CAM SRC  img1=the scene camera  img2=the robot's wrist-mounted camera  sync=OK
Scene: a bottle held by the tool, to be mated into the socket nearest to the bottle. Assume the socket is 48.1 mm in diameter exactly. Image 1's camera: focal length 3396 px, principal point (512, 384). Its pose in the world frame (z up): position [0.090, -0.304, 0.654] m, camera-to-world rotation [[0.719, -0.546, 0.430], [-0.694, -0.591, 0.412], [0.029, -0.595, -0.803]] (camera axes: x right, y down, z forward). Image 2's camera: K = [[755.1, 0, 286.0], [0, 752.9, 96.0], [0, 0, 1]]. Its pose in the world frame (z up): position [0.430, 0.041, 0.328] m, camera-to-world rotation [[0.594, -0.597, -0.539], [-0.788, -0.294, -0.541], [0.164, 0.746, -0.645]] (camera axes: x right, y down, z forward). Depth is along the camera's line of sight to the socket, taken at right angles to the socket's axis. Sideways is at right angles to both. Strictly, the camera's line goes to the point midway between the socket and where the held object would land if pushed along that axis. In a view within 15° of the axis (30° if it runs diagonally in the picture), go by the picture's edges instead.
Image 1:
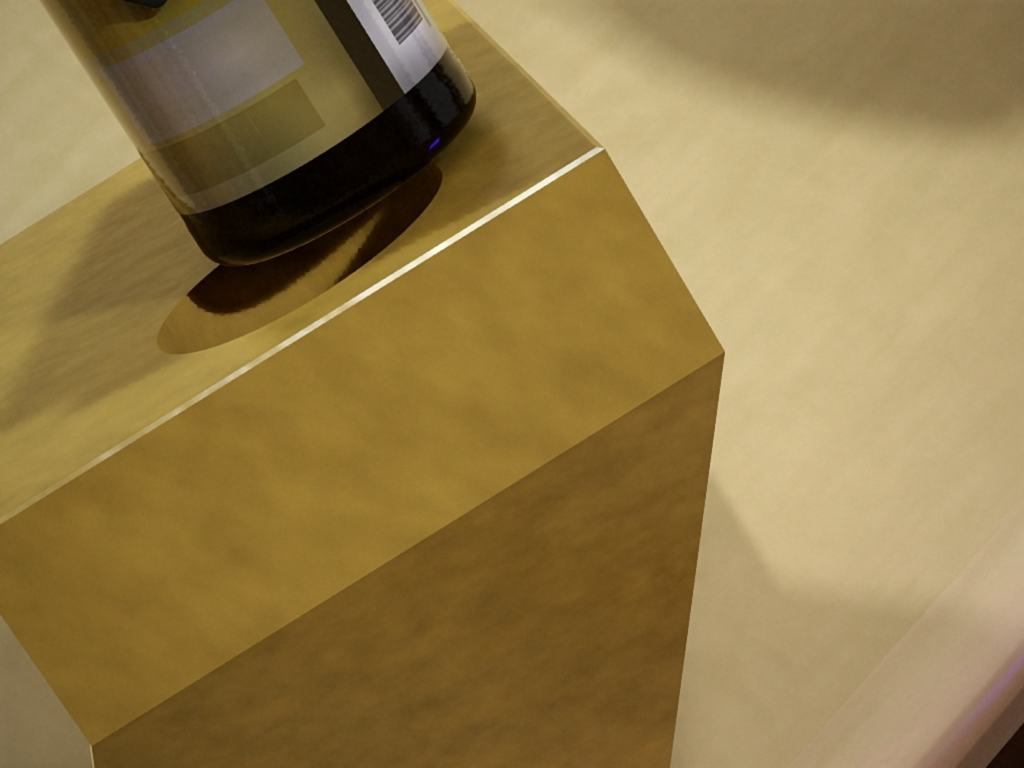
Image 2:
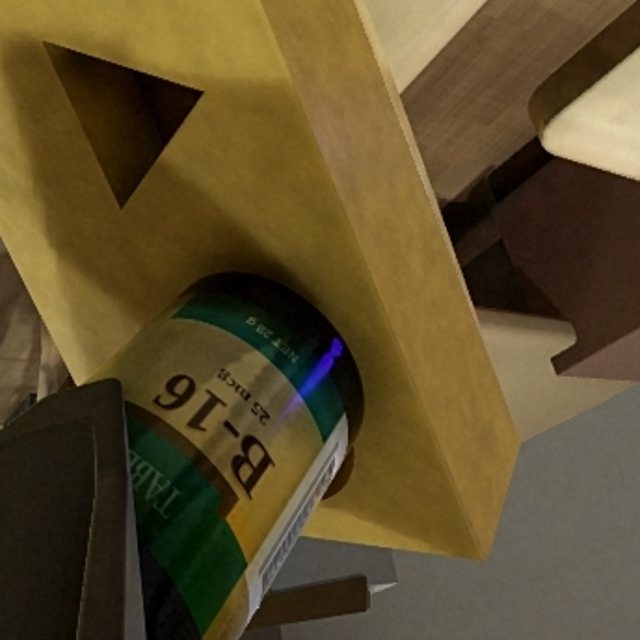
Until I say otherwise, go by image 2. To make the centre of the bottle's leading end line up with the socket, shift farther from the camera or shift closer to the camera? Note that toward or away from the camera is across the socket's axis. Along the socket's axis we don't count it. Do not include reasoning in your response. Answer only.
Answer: farther
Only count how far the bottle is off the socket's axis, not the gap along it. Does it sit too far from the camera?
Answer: No.
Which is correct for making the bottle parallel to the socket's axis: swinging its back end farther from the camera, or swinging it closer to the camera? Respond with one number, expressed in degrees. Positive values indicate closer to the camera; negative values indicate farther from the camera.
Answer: -1
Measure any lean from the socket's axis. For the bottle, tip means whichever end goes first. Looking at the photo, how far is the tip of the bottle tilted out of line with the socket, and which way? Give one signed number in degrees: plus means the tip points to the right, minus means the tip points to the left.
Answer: 2°
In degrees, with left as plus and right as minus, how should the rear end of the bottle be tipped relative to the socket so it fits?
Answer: -2°
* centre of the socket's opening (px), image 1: (298, 257)
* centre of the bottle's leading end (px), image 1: (350, 186)
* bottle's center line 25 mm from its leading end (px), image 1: (260, 44)
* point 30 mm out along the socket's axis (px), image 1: (188, 83)
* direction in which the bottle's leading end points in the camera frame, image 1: [0.51, 0.81, 0.28]
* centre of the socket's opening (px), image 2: (257, 418)
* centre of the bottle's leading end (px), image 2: (269, 360)
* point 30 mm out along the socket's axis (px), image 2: (183, 525)
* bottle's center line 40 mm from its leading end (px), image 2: (154, 501)
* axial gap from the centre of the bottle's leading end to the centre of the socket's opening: 0.1 cm
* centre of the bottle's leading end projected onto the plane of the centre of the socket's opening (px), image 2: (271, 358)
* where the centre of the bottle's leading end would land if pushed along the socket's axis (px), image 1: (353, 191)
